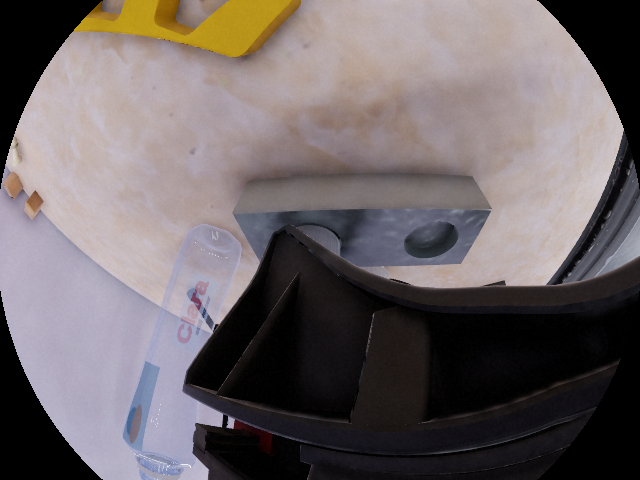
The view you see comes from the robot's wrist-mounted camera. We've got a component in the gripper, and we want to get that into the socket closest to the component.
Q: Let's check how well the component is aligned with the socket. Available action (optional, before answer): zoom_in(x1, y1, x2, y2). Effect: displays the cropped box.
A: zoom_in(270, 200, 370, 300)
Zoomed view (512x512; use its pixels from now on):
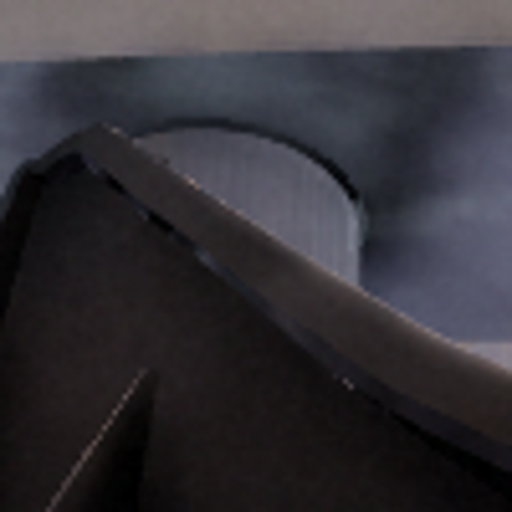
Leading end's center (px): (209, 235)
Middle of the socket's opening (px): (214, 221)
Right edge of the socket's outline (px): (363, 241)
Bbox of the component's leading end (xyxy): [62, 129, 358, 323]
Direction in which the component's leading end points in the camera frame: [0.03, -0.74, 0.67]
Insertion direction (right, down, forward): [0.08, -0.78, 0.62]
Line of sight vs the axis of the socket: 53 deg
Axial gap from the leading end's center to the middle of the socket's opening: 2 mm
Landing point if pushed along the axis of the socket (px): (211, 222)
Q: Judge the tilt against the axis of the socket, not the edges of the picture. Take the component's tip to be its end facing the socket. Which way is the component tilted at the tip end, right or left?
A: Left
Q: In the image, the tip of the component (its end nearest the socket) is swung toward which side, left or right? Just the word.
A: left
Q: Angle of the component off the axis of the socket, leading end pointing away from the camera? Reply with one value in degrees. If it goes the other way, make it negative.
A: 4
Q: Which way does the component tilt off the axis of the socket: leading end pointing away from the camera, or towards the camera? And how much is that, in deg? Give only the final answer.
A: Away, 4 deg
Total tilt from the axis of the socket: 4 deg
